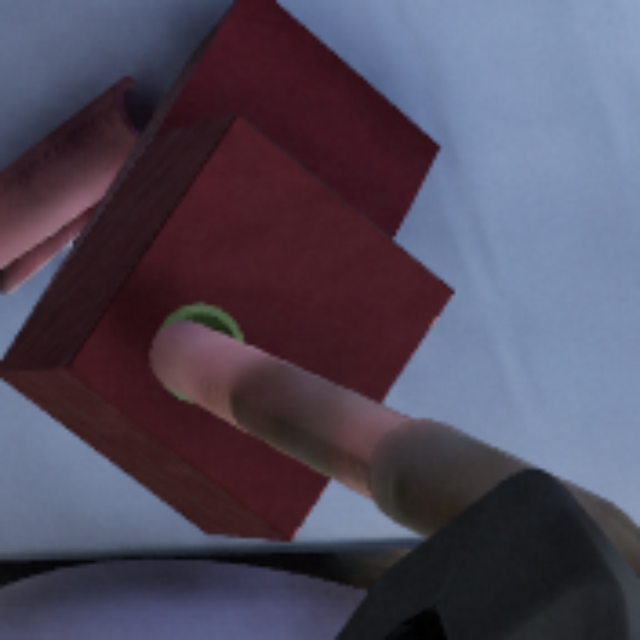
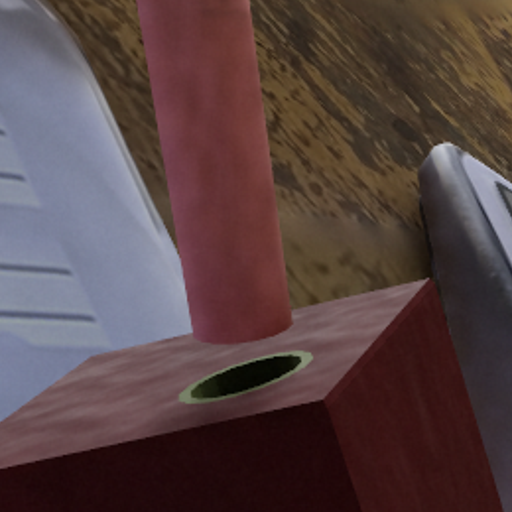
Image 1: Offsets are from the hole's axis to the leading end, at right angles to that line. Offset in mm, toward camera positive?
3 mm

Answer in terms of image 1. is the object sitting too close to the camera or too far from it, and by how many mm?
too close to the camera, 3 mm

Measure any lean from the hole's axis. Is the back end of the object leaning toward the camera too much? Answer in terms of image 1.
Yes

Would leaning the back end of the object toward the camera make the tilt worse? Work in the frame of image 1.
Yes

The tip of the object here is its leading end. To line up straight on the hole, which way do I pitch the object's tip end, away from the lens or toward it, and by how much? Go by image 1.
Toward the lens, 8°

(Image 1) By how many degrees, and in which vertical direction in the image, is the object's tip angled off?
8° up
